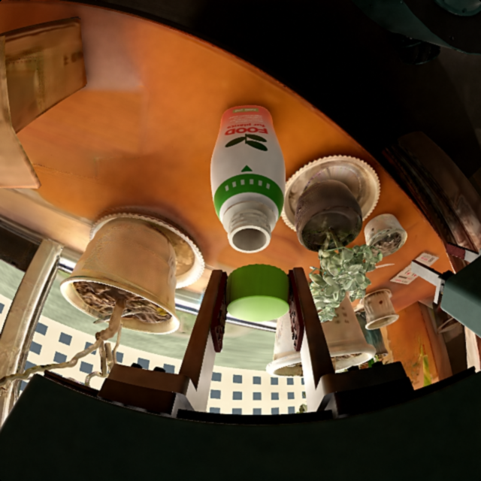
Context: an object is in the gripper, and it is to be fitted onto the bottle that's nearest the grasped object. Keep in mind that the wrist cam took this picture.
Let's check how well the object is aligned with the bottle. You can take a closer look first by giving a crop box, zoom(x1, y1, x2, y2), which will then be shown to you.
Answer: zoom(190, 200, 320, 330)
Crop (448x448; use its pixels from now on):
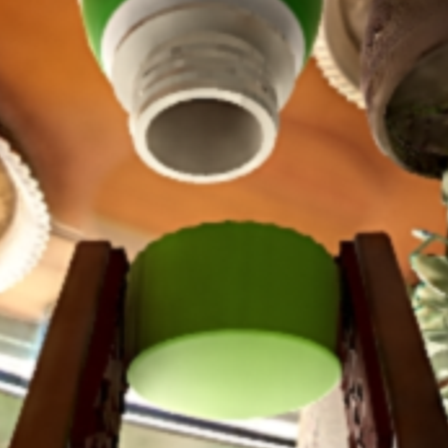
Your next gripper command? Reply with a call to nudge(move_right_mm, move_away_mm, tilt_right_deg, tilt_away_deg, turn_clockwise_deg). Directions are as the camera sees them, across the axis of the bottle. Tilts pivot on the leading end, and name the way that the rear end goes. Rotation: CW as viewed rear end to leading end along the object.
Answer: nudge(-3.9, 1.7, 0, 1, 0)
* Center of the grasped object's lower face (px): (232, 282)
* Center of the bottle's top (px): (204, 138)
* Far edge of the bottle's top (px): (206, 183)
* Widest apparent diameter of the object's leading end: 212 px
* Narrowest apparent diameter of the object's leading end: 112 px
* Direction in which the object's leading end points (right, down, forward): [0.02, -0.74, 0.67]
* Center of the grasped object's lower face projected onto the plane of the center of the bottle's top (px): (227, 131)
